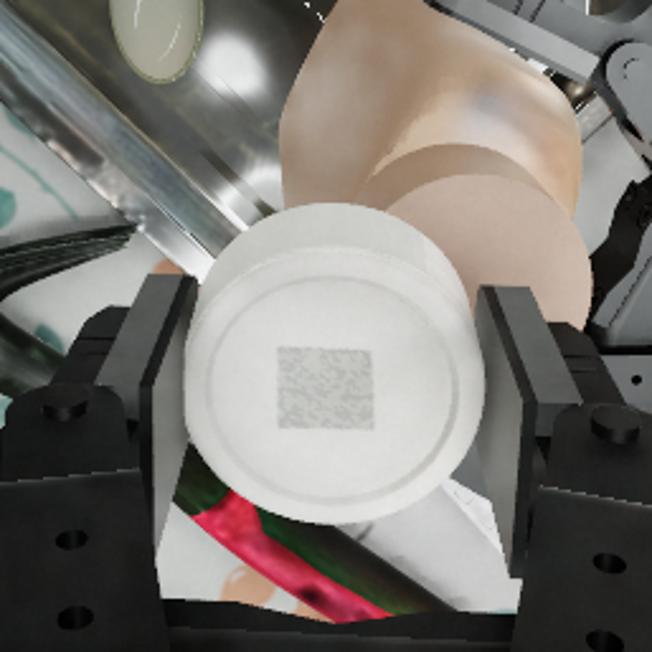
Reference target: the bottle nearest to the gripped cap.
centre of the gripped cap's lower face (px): (331,334)
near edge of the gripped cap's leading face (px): (289,207)
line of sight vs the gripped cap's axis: 26°
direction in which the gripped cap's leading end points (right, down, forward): [0.03, -0.25, 0.97]
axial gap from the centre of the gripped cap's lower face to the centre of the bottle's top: 3 mm
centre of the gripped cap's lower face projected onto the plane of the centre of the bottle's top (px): (330,326)
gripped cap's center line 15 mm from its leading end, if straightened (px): (338,381)

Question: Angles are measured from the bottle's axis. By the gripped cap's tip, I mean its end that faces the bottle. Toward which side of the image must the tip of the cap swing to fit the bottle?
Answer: Left

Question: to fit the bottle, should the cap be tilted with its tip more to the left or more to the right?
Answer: left
